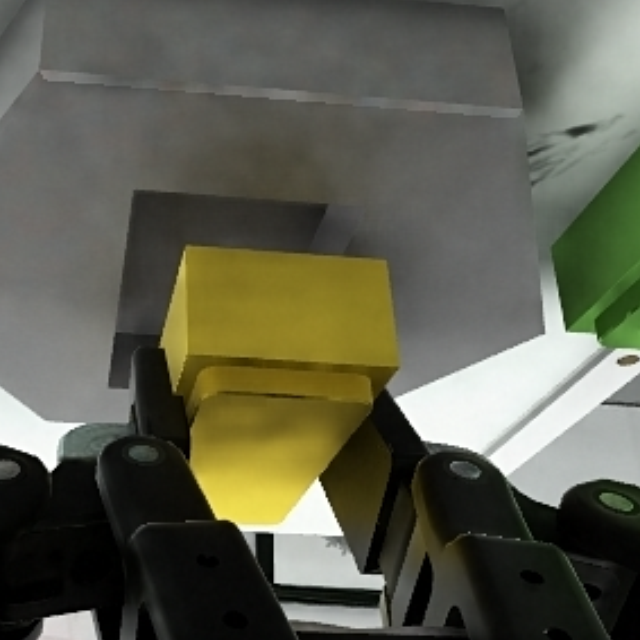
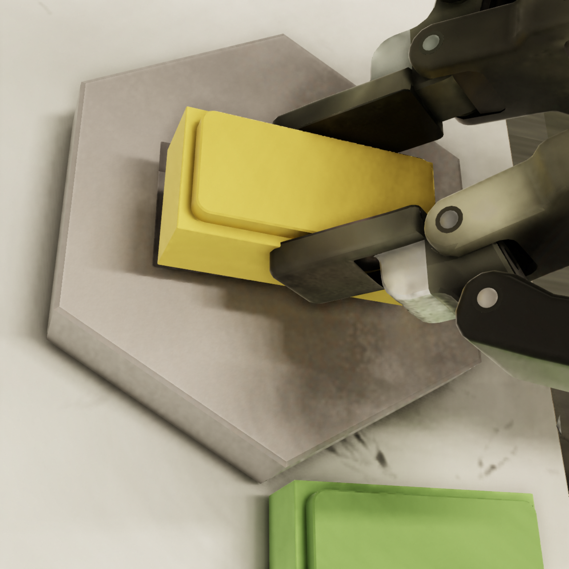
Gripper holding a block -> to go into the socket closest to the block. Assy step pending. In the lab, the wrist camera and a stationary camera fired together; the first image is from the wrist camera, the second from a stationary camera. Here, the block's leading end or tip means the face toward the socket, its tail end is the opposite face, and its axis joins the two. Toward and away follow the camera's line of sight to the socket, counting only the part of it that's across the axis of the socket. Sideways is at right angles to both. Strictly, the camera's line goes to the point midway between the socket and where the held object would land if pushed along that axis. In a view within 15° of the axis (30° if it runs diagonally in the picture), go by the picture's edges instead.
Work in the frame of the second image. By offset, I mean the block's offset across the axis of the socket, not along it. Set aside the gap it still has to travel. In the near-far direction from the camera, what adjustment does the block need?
Move it farther from the camera.
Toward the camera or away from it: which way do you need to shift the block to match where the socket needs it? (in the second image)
Away
